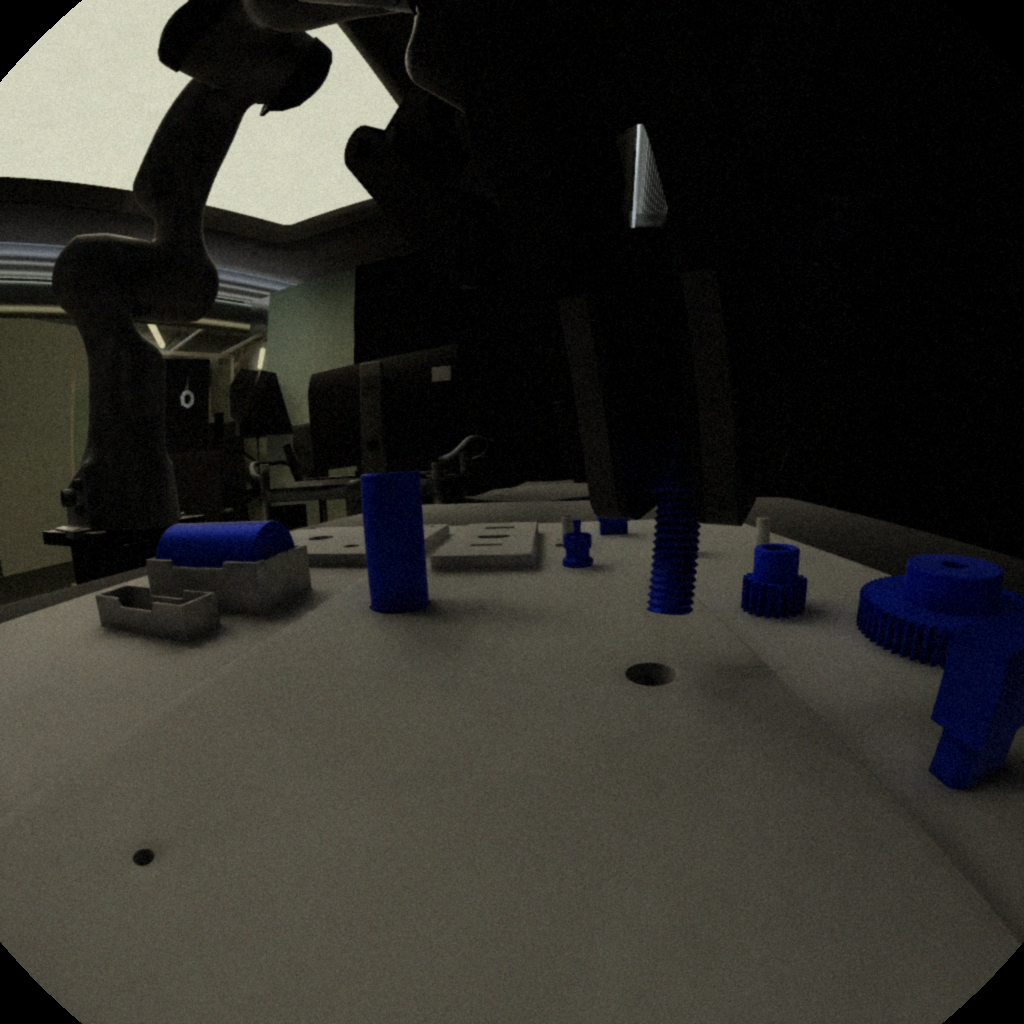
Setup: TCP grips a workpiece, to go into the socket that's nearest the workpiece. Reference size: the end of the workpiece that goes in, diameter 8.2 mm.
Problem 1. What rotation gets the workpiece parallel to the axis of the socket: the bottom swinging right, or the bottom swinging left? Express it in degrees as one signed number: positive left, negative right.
-4
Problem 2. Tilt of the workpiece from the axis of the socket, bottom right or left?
Left
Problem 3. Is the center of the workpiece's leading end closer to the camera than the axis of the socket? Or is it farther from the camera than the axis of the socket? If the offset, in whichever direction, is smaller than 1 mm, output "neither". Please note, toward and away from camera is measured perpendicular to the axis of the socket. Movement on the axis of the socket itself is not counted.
Farther
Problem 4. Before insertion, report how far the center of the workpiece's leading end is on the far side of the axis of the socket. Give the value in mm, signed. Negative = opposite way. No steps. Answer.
2.5
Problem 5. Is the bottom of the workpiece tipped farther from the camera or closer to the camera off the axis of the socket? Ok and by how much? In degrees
Closer, 10 degrees
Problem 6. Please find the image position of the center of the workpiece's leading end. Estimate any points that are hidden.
(669, 611)
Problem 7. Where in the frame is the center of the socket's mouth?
(651, 673)
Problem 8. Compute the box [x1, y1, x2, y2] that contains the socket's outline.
[626, 662, 676, 684]
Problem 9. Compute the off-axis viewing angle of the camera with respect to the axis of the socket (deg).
64 degrees
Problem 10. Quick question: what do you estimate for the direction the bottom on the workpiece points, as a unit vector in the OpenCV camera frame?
[-0.08, 1.00, -0.03]
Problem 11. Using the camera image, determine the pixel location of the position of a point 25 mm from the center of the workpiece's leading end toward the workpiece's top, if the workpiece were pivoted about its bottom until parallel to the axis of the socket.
(670, 463)
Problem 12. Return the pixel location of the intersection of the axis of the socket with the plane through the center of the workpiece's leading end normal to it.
(654, 615)
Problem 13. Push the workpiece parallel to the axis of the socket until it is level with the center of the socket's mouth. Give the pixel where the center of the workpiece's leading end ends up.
(665, 667)
